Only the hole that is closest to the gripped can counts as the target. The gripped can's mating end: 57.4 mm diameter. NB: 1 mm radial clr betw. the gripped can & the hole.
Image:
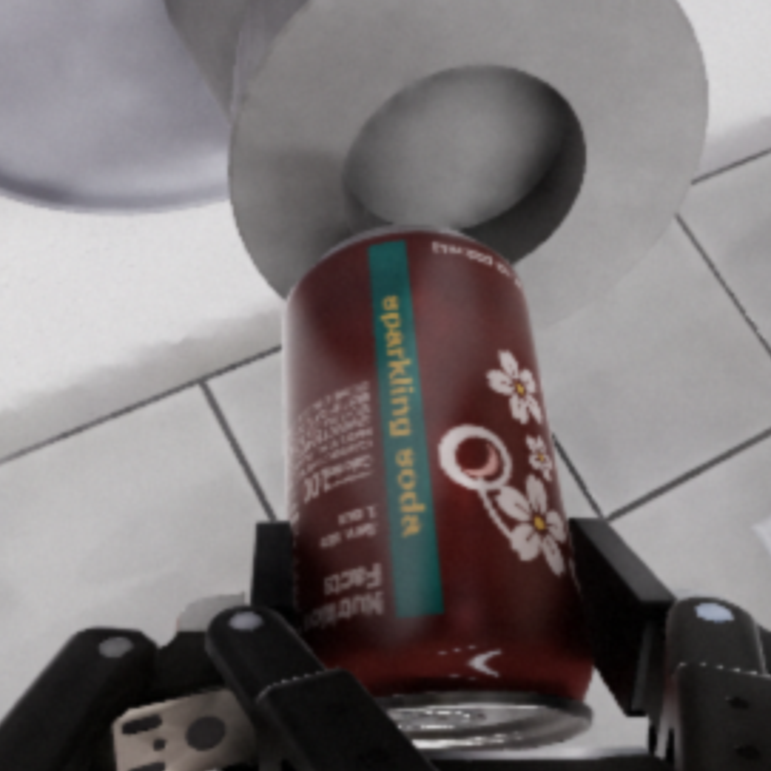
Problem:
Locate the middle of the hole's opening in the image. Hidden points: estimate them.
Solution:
(461, 185)
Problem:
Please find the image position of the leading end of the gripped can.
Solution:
(400, 290)
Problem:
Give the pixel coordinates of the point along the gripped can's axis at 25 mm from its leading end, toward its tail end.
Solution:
(407, 376)
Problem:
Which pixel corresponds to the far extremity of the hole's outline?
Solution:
(474, 278)
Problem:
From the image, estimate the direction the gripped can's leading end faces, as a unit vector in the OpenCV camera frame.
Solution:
[-0.02, -0.89, 0.46]
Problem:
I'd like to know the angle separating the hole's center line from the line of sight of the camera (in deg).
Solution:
35
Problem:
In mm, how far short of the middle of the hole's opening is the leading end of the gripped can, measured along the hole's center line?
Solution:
21 mm
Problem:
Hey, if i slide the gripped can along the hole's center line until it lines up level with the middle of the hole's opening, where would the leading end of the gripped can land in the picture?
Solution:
(392, 236)
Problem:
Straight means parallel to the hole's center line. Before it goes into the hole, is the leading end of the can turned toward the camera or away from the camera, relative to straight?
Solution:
toward
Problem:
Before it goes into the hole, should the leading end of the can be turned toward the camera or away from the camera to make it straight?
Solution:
away
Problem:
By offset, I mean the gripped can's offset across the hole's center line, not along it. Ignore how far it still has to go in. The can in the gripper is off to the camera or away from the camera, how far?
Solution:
Away from the camera, 10 mm.
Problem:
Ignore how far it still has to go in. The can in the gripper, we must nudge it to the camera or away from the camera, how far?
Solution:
To the camera, 10 mm.
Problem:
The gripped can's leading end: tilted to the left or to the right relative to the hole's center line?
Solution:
right
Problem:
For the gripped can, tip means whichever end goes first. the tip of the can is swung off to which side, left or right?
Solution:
right
